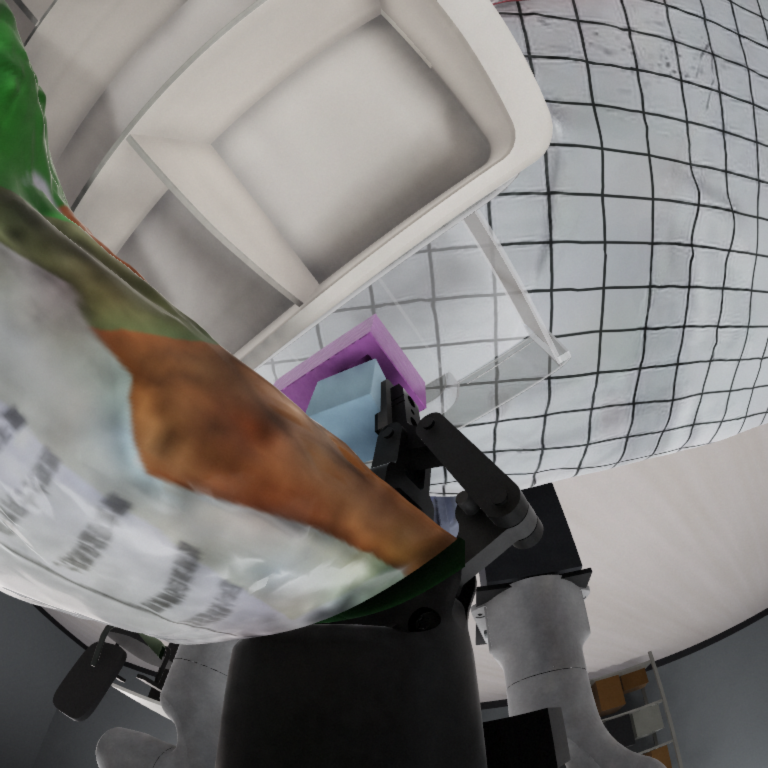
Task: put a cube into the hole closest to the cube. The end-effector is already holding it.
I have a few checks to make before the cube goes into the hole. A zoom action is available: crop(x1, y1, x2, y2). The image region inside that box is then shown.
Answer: crop(280, 280, 450, 450)
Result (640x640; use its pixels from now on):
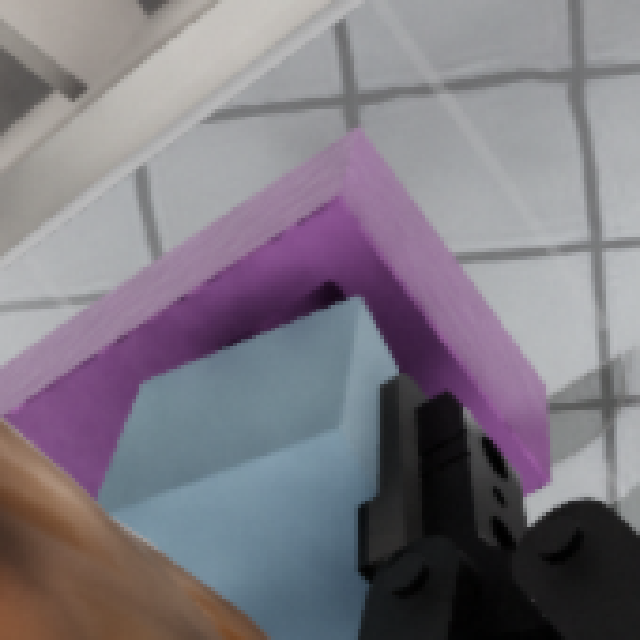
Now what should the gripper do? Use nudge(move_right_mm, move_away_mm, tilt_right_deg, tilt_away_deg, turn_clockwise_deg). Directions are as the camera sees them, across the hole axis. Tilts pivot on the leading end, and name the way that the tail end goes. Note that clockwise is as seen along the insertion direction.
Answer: nudge(0.2, 4.1, -1, -1, -10)
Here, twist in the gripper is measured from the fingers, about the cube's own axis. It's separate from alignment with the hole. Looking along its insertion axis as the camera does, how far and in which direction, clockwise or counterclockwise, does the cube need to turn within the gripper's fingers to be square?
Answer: It needs to turn 9° counterclockwise in the fingers.
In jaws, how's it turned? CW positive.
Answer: +9°
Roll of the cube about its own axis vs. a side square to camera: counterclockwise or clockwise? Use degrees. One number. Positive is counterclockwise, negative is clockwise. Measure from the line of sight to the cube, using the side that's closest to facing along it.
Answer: 36
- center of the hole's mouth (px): (305, 432)
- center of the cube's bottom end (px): (302, 436)
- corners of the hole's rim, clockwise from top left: (138, 400), (332, 278), (473, 464), (281, 569)
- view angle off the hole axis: 31 degrees
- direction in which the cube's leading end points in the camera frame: [0.05, -0.50, 0.87]
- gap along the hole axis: 8.3 mm
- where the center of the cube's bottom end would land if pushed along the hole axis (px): (309, 409)
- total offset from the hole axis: 4.1 mm
